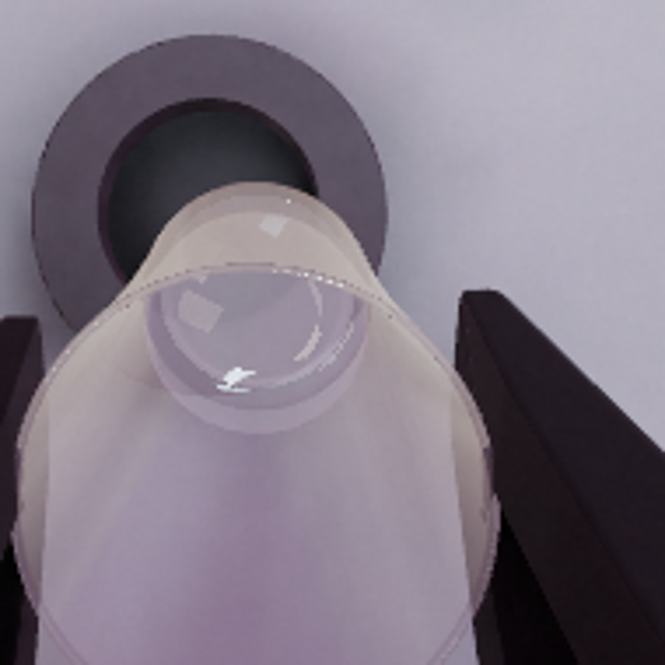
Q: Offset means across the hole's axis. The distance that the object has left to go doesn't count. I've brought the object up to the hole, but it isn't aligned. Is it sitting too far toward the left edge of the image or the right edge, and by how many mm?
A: The right edge, 5.6 mm
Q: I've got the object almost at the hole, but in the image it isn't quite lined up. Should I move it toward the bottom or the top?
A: top
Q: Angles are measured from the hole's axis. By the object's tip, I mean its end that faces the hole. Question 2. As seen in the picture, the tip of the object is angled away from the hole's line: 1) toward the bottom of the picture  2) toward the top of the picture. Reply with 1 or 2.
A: 2
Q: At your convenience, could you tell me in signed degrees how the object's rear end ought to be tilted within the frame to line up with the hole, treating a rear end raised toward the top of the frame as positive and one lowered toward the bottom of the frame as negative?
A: +16°
